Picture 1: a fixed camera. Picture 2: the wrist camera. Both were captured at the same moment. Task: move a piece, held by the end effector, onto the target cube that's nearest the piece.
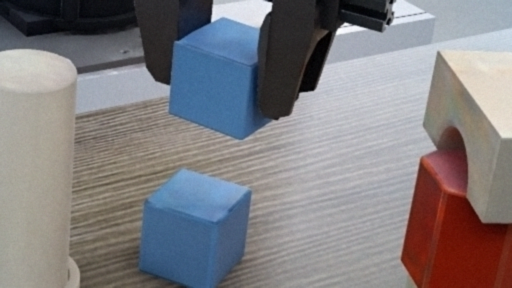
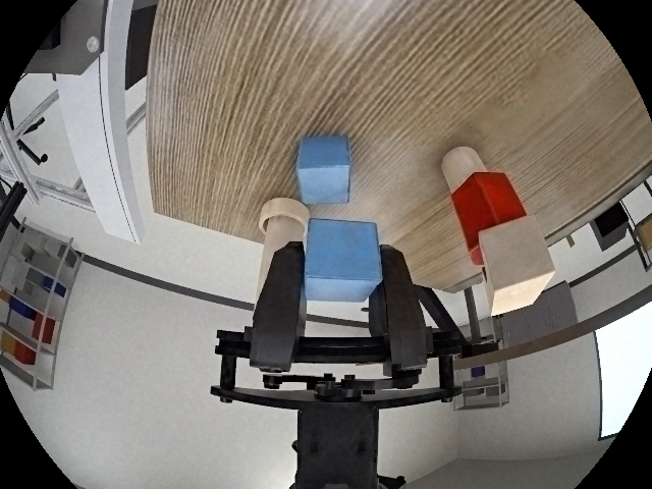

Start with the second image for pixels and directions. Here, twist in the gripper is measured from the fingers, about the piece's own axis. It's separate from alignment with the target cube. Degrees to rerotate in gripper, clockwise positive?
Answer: -7°

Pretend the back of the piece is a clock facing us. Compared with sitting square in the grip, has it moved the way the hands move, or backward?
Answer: It has moved the way the hands move, 7°.

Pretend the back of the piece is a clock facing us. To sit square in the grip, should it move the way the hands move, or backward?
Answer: It should move backward, 7°.

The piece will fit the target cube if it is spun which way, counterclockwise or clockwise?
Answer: counterclockwise

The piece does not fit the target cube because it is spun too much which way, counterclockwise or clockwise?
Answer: clockwise

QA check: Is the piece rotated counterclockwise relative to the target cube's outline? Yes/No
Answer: No

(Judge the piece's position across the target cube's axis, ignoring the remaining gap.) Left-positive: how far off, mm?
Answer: -7.4 mm
